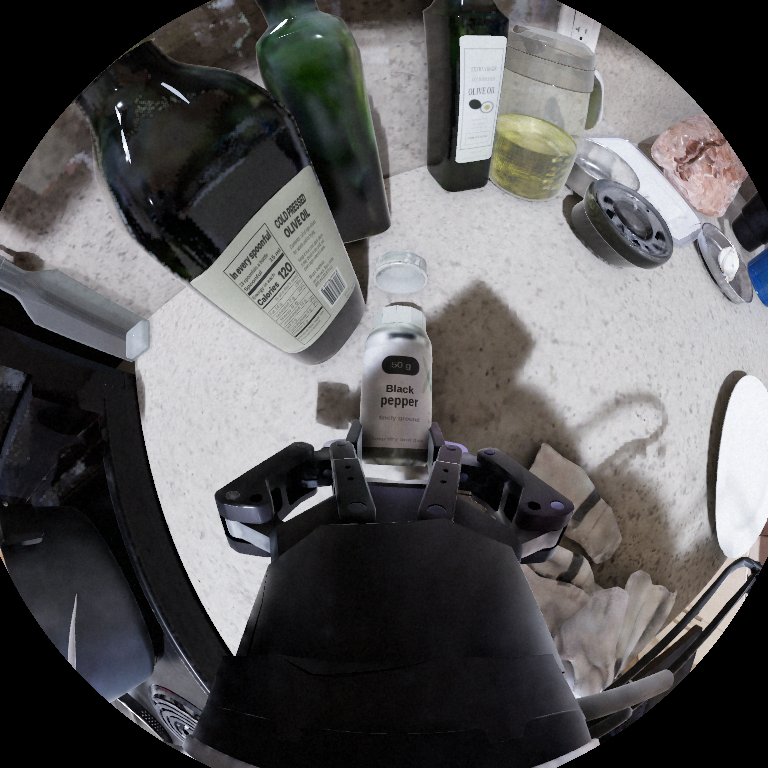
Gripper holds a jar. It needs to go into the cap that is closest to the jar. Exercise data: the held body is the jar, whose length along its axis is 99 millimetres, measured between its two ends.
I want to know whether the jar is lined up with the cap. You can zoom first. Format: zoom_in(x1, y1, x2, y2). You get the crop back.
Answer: zoom_in(190, 160, 560, 530)
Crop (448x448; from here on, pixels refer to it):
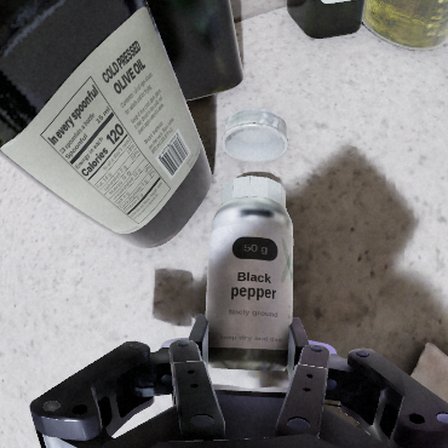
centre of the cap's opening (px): [254, 144]
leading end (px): [253, 192]
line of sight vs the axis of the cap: 54.9 degrees
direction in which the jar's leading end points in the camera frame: [0.05, -0.96, 0.26]
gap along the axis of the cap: 36.6 mm
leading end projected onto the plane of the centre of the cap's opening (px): [255, 140]
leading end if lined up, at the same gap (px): [253, 195]
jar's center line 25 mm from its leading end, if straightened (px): [251, 232]
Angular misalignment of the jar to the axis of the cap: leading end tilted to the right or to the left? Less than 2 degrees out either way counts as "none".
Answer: none
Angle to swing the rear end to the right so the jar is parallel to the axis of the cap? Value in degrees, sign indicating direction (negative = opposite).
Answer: -0.4
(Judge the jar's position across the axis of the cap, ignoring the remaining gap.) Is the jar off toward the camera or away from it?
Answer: toward
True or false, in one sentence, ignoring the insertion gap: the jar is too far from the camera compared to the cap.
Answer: False, it is not too far from the camera.
